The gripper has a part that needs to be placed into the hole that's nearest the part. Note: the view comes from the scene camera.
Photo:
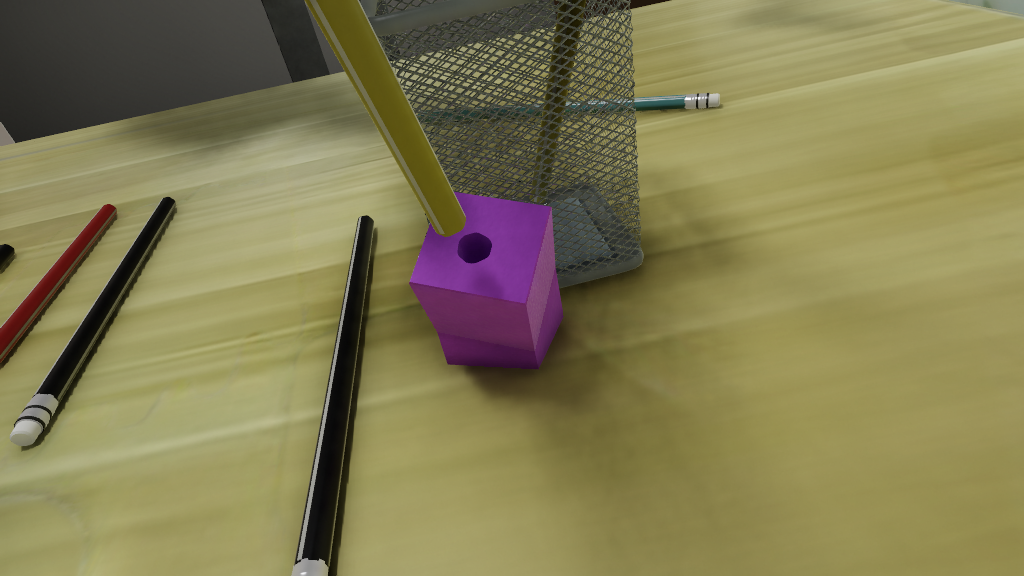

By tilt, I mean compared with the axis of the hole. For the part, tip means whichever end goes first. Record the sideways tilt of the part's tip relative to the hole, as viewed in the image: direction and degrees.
Right, 7°
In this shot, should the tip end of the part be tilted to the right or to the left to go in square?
It should be tilted to the left.
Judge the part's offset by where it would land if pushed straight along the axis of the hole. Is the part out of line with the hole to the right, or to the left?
left
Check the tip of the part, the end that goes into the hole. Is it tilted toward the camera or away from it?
Toward the camera
